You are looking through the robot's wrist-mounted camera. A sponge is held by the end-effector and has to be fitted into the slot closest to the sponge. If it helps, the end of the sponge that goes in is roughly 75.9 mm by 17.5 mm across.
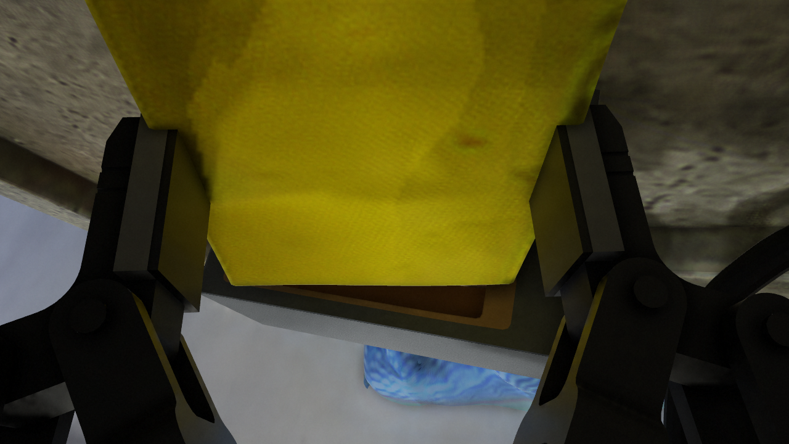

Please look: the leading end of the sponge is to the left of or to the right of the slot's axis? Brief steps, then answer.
Leading end at [372, 262], slot at [360, 270]
Gap along the axis ≈ 15.4 mm
Pushed straight in, it lands at [388, 279]
Its miss has a component of 28.3 px to the right
Scale that way ≈ 3.21 px/mm
Offset = 28.3 / 3.21 = 8.8 mm
Answer: right
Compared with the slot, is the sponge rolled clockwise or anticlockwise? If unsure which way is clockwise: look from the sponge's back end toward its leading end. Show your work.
Across its leading end, its midline runs from [233, 264] to [508, 260]
Matched to the slot, that would run from [243, 231] to [508, 295]
So it's rolled about 16° anticlockwise
Answer: anticlockwise
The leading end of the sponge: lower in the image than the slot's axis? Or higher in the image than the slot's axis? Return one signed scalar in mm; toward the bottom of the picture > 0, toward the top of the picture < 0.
3.7
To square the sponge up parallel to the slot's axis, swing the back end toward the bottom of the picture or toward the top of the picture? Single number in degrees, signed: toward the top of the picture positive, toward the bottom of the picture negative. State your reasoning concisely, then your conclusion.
Leading end at [372, 262]
50 mm back along its center line: [369, 139]
If it were straight, that would be at [293, 178]
The difference has a component of 36.0 px toward the top of the picture
At about 4.46 px/mm, that's 36.0 / 4.46 = 8.1 mm
Its back end leans asin(8.1 / 50) = 9° that way, so its leading end points toward the bottom of the picture
Answer: -9
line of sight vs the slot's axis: 27°
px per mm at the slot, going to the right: 3.2
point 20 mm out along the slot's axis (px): [336, 247]
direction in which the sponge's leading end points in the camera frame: [-0.02, 0.55, 0.84]
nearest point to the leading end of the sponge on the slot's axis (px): [342, 253]
